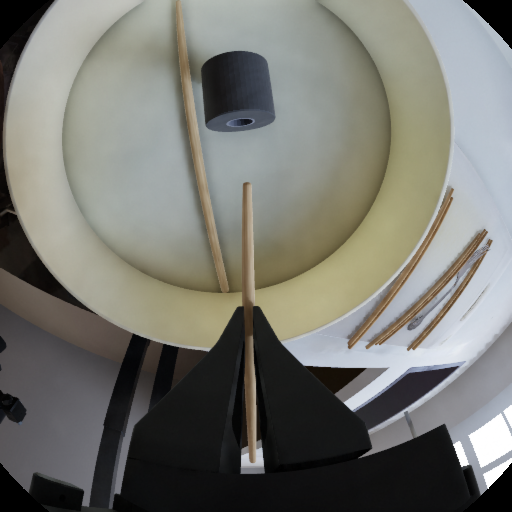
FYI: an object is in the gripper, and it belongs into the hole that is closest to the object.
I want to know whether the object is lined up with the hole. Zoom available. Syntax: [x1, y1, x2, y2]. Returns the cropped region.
[160, 80, 330, 250]
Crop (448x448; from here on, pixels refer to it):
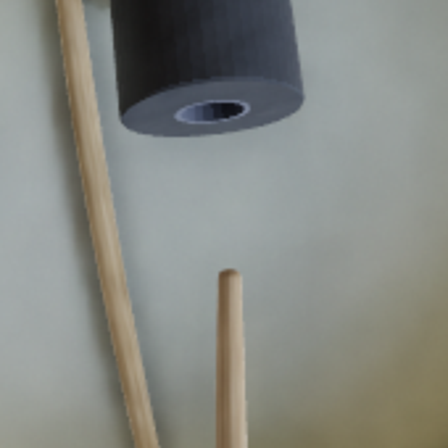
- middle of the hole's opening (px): (212, 112)
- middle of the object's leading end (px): (229, 268)
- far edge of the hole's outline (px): (213, 121)
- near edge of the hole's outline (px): (211, 102)
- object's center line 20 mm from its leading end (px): (230, 394)
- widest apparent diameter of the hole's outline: 65 px
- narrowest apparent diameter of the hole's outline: 18 px
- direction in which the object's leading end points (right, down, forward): [0.00, -0.96, -0.28]
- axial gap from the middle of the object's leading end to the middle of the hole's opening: 26.5 mm
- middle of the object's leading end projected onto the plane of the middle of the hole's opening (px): (211, 108)
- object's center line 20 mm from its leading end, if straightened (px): (243, 393)
